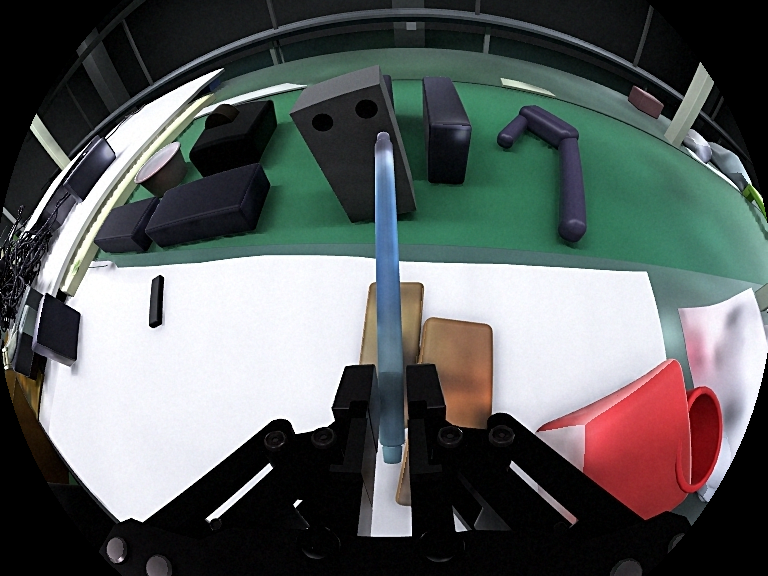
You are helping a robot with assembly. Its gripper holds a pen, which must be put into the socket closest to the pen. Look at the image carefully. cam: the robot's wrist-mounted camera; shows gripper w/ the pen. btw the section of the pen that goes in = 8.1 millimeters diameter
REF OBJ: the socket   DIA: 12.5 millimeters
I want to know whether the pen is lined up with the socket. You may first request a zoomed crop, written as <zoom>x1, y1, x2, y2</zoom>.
<zoom>340, 90, 460, 210</zoom>
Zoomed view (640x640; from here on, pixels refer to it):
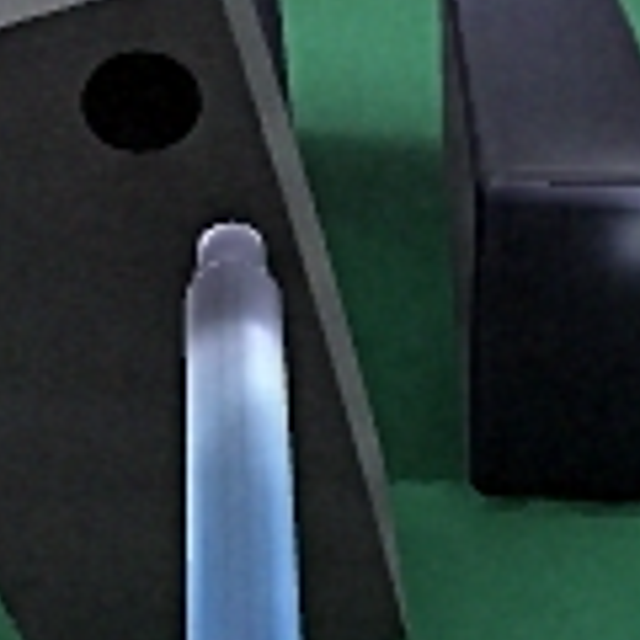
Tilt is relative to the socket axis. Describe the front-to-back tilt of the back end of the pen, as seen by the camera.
Leaning away from the camera
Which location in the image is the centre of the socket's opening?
(141, 102)
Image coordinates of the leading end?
(231, 246)
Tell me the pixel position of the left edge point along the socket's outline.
(80, 103)
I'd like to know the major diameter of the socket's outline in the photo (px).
121
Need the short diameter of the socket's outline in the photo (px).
101
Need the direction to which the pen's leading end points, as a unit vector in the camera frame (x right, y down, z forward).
[-0.02, -0.95, 0.30]
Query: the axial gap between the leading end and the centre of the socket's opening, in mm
29.5
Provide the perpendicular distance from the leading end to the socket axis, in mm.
8.8
